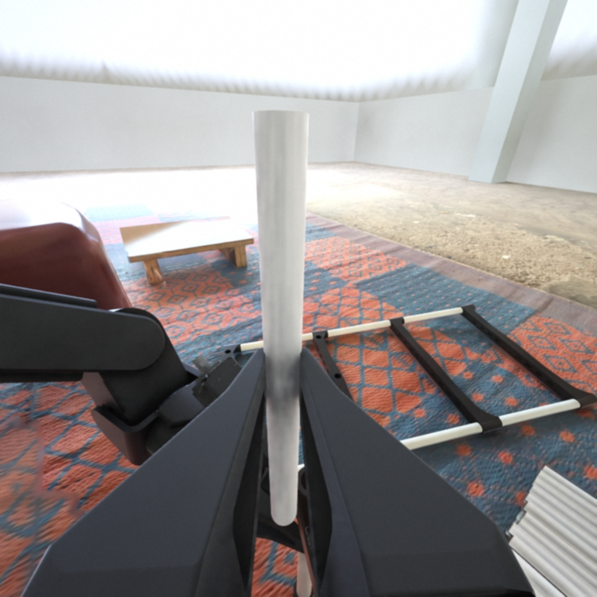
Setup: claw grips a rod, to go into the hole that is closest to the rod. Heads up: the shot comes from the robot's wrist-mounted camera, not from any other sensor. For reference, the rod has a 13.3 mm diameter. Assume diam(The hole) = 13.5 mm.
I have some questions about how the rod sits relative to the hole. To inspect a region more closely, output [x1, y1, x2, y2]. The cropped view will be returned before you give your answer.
[160, 407, 350, 597]
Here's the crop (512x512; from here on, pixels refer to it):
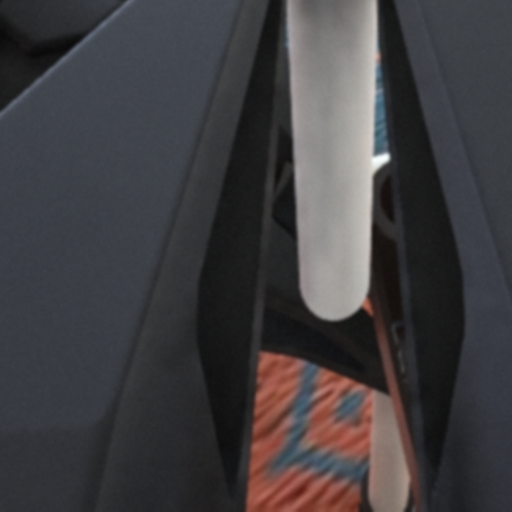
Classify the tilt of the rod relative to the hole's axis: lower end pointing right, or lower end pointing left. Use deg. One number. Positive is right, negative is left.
0
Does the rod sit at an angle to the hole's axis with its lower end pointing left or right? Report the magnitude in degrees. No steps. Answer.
0 deg
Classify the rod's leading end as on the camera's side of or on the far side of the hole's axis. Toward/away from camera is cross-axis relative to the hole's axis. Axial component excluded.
camera's side
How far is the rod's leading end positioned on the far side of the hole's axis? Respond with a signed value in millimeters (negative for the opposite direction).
-22
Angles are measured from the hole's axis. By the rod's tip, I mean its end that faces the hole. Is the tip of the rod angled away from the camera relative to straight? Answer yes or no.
no
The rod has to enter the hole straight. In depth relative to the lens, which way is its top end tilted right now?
Away from the lens
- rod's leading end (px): (334, 280)
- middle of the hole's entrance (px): (409, 197)
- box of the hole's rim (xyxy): [379, 167, 439, 229]
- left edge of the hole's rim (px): (379, 196)
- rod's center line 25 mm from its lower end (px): (334, 205)
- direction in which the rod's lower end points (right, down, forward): [-0.02, 0.88, 0.47]
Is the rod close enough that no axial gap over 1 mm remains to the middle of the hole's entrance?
no
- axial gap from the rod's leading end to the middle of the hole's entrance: 12 mm
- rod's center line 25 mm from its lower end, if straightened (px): (333, 209)
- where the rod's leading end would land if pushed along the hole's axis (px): (335, 309)
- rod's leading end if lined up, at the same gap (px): (411, 167)
